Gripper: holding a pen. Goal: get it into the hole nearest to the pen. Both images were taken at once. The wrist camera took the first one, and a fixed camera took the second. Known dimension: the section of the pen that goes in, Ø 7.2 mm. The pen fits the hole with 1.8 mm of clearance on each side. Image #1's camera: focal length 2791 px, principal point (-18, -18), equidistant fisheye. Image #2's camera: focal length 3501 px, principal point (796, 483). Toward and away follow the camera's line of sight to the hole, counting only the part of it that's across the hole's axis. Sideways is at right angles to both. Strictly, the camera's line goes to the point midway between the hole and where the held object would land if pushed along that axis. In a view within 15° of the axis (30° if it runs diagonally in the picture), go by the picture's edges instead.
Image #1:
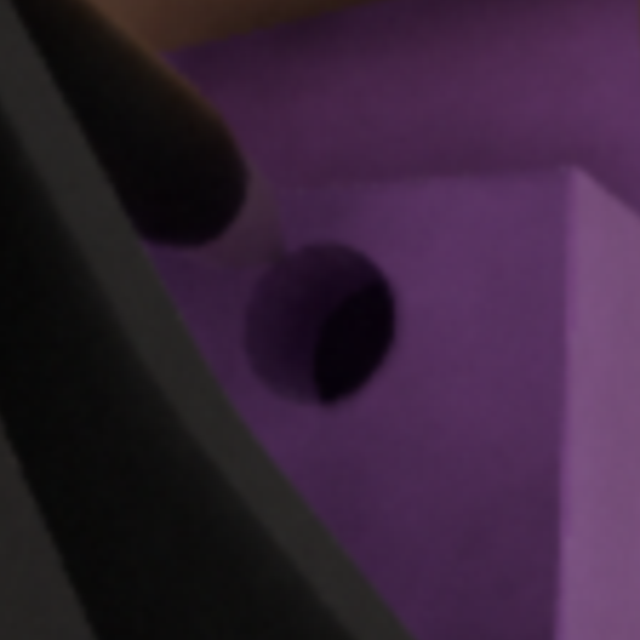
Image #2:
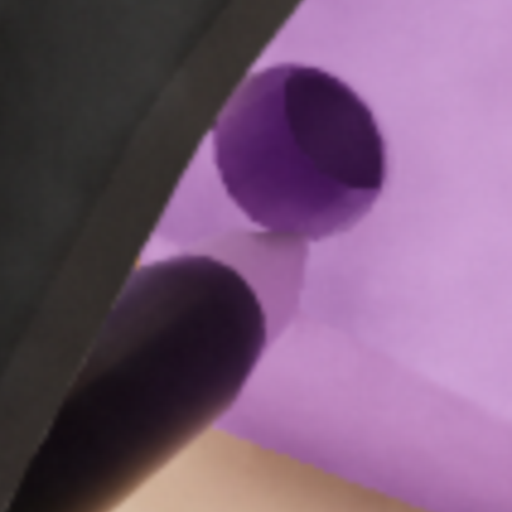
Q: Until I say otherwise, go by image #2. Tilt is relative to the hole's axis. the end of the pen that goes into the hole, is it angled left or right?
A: right

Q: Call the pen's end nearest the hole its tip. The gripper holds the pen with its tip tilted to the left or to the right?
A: The tip is tilted to the right.

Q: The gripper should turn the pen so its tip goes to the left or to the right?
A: So the tip goes to the left.

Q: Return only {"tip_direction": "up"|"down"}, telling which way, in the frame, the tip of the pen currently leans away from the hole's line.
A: {"tip_direction": "up"}

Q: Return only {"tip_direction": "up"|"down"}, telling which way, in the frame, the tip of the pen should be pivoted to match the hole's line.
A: {"tip_direction": "down"}

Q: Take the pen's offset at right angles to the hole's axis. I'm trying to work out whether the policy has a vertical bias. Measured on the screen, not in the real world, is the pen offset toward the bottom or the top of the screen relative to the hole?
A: Bottom

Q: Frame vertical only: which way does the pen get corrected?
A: Toward the top

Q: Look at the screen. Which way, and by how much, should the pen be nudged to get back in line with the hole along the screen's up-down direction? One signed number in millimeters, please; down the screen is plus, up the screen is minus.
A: -4.9 mm
